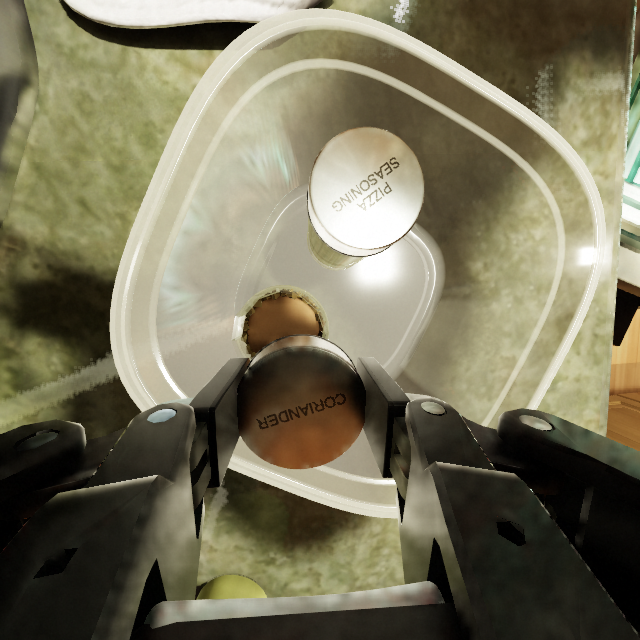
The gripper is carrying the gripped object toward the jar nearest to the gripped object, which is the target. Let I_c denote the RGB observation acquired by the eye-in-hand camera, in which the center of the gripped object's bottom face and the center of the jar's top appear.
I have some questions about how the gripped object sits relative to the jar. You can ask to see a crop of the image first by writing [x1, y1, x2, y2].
[140, 240, 470, 570]
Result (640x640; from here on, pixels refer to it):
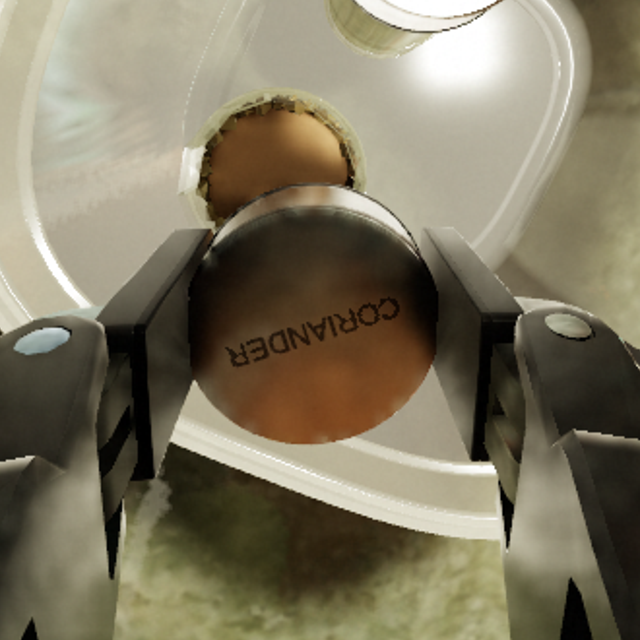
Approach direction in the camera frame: [-0.07, -0.10, 0.99]
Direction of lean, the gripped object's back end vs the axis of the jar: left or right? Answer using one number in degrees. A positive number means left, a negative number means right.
-1
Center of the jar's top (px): (272,187)
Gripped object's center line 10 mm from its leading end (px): (313,317)
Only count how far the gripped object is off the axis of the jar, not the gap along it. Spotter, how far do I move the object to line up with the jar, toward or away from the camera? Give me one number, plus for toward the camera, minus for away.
+18 mm
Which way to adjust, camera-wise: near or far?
Near.
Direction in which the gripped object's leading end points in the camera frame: [-0.07, -0.15, 0.99]
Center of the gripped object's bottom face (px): (313,292)
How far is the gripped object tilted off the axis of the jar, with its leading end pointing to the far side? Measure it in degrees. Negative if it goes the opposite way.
-3
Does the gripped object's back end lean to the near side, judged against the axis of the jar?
No
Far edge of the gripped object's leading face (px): (293,396)
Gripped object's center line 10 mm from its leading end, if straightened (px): (313,314)
